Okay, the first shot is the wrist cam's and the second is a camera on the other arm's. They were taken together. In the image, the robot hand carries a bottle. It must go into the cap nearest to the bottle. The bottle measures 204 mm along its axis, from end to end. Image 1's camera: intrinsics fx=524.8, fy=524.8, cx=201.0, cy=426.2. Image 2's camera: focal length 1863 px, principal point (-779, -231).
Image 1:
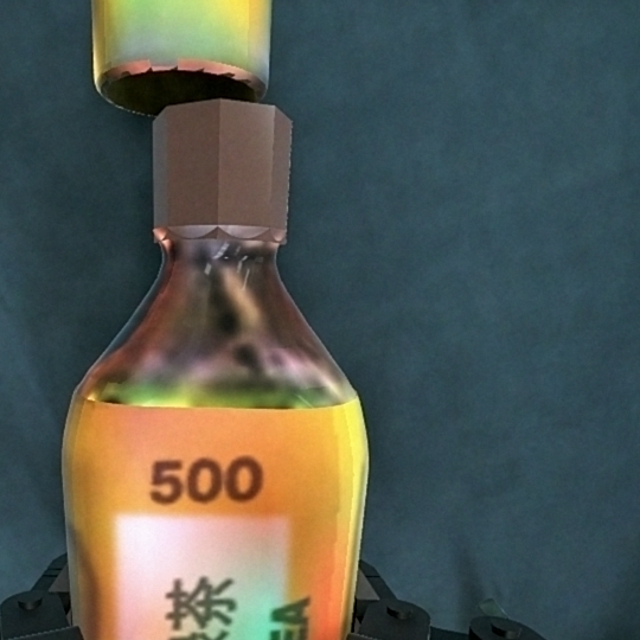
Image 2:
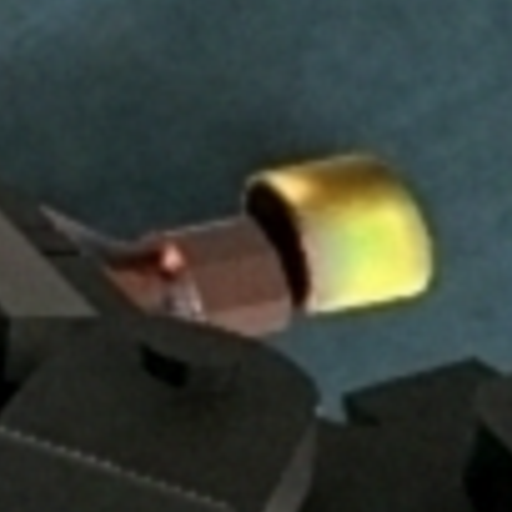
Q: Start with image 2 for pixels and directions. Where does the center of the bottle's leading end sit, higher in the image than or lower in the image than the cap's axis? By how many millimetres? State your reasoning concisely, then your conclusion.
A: Leading end at (260, 272), cap at (276, 243)
Gap along the axis ≈ 3.5 mm
Pushed straight in, it lands at (274, 269)
Its miss has a component of 25.4 px toward the bottom of the picture
Scale that way ≈ 4.52 px/mm
Offset = 25.4 / 4.52 = 5.6 mm
=> Lower, 5.6 mm
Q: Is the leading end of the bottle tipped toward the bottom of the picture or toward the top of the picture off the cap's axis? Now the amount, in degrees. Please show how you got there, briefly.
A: Leading end at (260, 272)
20 mm back along its center line: (176, 289)
If it were straight, that would be at (175, 288)
The difference has a component of 0.8 px toward the bottom of the picture
At about 4.48 px/mm, that's 0.8 / 4.48 = 0.2 mm
Its rear end leans asin(0.2 / 20) = 1° that way, so its leading end points toward the top of the picture
=> Up, 1°
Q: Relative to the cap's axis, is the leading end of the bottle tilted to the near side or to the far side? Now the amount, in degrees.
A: 0°
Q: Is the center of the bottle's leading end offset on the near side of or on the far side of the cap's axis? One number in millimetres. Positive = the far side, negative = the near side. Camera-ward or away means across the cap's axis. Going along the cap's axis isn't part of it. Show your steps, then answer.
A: Image 2: leading end at (260, 272), cap at (276, 243)
Image 1: leading end at (221, 121), cap at (181, 97)
Let g be the gap along the axis, d the offset away from image 2's camera, and s the offset downward in image 2
s ≈ 5.6 mm
In image 2 it looks 5.5 mm out along the axis: 0.93 g + 0.37 d = 5.5
In image 1 it looks 8.0 mm across the axis (right is positive): 0.56 d + 0.83 s = 8.0
Solving: g = 3.5 mm, d = 6.0 mm
=> 6.0
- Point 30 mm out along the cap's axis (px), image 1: (180, 259)
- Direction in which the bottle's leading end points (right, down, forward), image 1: [0.01, -0.96, -0.27]
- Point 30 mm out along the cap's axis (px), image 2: (149, 268)
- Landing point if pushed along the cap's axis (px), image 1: (222, 101)
